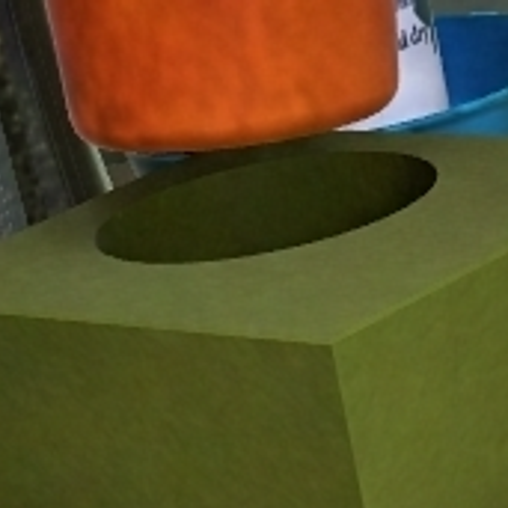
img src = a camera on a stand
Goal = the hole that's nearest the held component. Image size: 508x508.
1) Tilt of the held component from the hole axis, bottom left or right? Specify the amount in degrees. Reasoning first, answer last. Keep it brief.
Bottom at (238, 125)
20 mm back along its center line: (225, 25)
If it were straight, that would be at (218, 28)
The difference has a component of 7.8 px right
At about 5.06 px/mm, that's 7.8 / 5.06 = 1.5 mm
Its back end leans asin(1.5 / 20) = 4° that way, so its bottom points left
Final answer: left, 4°

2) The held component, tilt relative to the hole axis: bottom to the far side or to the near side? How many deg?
near side, 5°
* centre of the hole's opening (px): (265, 205)
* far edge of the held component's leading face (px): (232, 103)
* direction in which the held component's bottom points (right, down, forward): [0.12, 0.96, 0.24]
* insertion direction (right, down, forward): [0.19, 0.93, 0.32]
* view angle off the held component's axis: 81°
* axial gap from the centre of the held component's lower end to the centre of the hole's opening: 18.0 mm
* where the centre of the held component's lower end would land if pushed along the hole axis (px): (255, 211)
